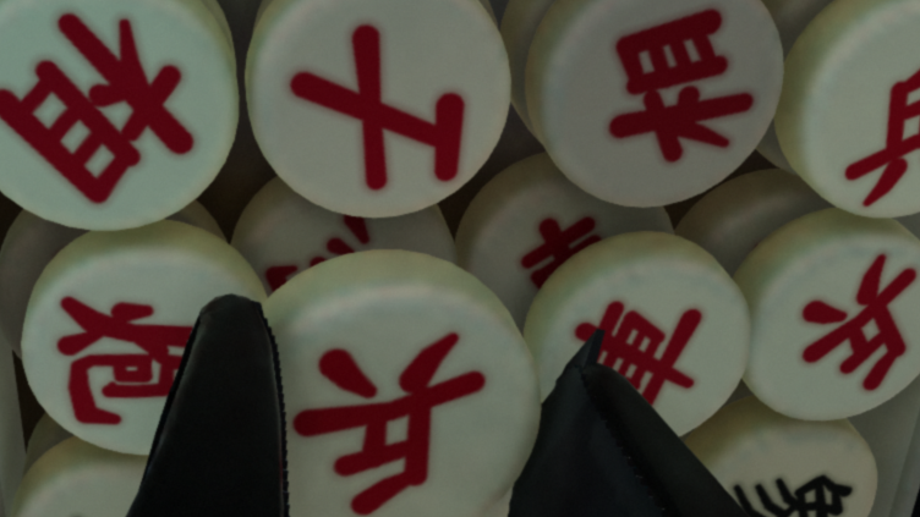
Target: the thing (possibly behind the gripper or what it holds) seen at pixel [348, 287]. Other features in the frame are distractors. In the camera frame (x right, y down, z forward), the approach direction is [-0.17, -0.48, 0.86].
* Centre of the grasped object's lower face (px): [376, 378]
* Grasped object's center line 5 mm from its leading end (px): [383, 407]
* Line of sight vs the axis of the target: 29°
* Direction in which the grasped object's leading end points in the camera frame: [-0.17, -0.42, 0.89]
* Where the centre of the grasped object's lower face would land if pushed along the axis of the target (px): [337, 224]
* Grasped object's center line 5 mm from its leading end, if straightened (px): [384, 410]

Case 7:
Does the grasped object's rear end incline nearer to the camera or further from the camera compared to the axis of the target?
Nearer

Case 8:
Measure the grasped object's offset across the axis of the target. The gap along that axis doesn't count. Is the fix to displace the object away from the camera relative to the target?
Yes

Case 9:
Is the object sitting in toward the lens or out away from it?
in
